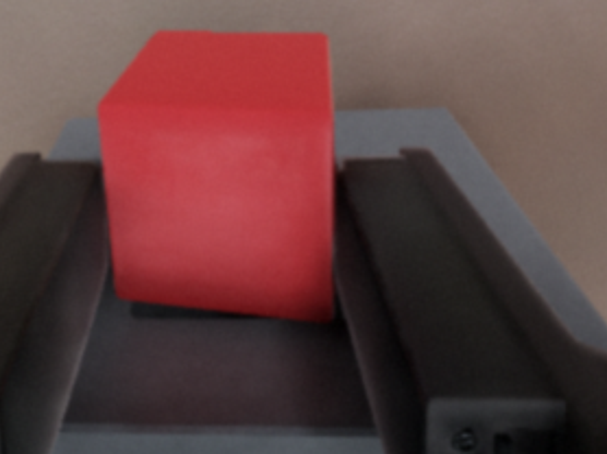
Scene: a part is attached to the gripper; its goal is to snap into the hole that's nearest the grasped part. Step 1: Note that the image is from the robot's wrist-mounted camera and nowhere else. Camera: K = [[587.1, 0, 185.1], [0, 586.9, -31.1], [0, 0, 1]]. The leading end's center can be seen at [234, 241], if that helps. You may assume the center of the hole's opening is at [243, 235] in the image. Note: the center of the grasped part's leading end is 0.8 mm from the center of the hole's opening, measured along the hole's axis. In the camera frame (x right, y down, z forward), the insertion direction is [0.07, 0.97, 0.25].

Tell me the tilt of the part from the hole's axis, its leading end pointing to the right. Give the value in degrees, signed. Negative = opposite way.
-0.6

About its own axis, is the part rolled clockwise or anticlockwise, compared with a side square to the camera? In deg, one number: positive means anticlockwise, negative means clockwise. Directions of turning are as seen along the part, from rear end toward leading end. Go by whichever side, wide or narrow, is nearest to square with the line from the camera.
-9.3

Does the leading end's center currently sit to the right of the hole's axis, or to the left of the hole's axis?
left

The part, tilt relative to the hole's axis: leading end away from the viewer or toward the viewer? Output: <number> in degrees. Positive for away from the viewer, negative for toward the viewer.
-2.2

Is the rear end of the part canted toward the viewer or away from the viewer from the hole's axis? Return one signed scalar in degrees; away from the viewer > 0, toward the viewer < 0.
+2.2

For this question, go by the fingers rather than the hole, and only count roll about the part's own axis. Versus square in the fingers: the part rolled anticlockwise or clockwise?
clockwise

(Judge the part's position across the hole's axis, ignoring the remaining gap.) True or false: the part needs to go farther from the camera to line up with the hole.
True

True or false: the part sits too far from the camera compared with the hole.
False

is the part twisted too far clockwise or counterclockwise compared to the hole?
clockwise

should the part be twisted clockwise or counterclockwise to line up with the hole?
counterclockwise

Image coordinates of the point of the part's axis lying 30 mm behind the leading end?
[227, 89]

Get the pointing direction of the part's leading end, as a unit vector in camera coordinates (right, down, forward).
[0.06, 0.98, 0.21]

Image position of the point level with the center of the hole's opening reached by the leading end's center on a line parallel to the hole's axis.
[234, 244]
